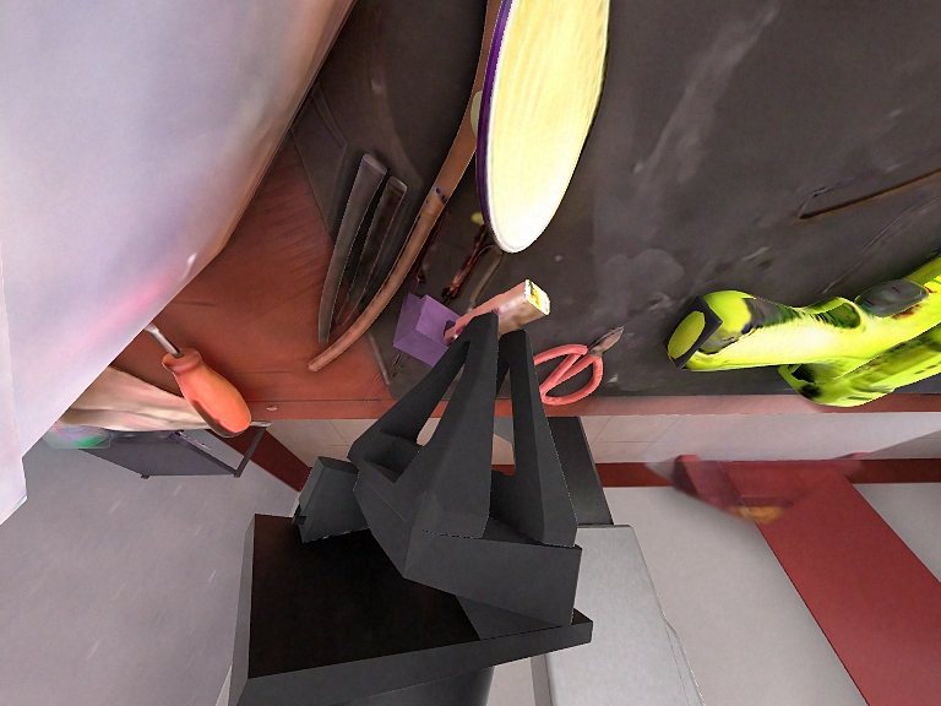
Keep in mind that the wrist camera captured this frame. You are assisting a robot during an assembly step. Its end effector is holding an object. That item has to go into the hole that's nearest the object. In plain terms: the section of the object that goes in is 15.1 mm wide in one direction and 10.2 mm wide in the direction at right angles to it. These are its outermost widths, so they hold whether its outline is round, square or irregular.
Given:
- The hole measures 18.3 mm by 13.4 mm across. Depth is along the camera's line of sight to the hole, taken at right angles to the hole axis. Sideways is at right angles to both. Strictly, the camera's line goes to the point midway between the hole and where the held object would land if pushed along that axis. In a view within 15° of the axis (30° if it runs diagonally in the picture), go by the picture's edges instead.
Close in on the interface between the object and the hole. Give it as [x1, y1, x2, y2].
[400, 260, 540, 400]
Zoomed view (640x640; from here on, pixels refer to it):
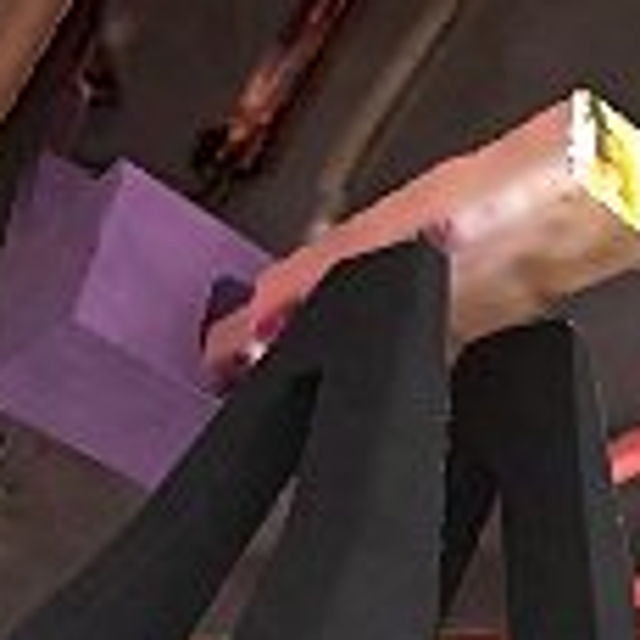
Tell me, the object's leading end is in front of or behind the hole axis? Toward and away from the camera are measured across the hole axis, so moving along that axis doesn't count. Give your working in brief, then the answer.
Leading end at x=240, y=370, hole at x=263, y=344
Gap along the axis ≈ 1.6 mm
Pushed straight in, it lands at x=232, y=374
Its miss has a component of 41.2 px toward the viewer
Scale that way ≈ 5.86 px/mm
Offset = 41.2 / 5.86 = 7.0 mm
=> in front
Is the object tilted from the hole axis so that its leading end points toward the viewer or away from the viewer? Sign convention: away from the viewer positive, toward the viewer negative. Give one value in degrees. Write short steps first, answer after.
Leading end at x=240, y=370
50 mm back along its center line: x=550, y=206
If it were straight, that would be at x=551, y=197
The difference has a component of 4.9 px toward the viewer
At about 5.82 px/mm, that's 4.9 / 5.82 = 0.8 mm
Its rear end leans asin(0.8 / 50) = 1° that way, so its leading end points away from the viewer
=> 1
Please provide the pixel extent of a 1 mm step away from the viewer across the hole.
5.7
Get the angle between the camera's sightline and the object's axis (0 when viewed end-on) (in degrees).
41°
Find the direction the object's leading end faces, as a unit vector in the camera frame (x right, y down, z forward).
[-0.63, 0.27, 0.73]
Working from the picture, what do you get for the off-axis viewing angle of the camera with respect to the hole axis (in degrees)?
44°
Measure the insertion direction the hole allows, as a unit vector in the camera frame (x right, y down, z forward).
[-0.63, 0.29, 0.72]
